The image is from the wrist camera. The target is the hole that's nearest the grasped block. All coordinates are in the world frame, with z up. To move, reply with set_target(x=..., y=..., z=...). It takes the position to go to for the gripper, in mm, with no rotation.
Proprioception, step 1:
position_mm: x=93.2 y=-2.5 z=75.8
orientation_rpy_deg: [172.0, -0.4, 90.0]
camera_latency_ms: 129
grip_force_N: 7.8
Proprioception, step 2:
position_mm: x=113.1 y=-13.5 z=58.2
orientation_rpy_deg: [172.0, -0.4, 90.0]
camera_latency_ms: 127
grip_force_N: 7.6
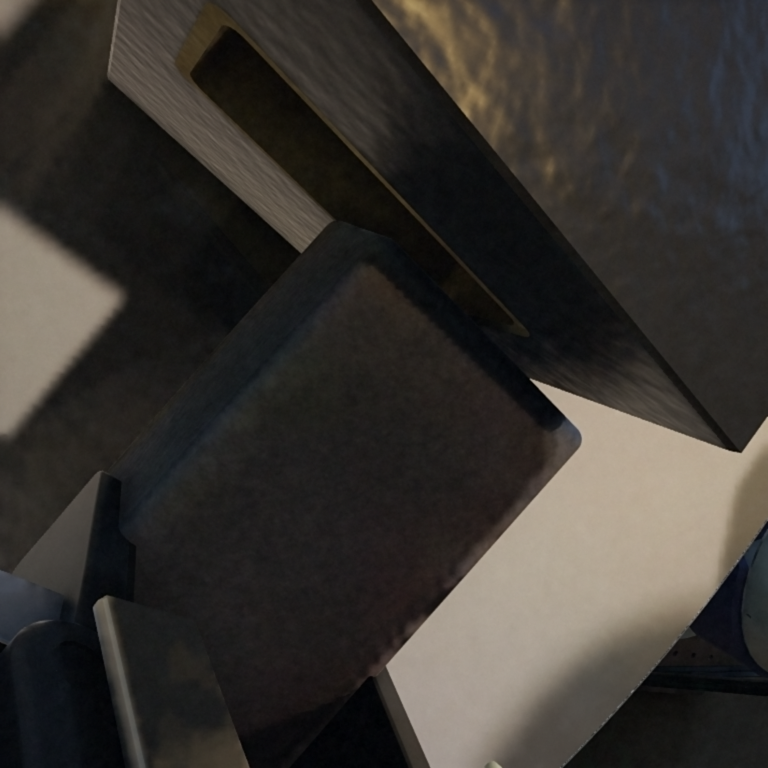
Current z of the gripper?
58.2
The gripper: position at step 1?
x=93.2 y=-2.5 z=75.8
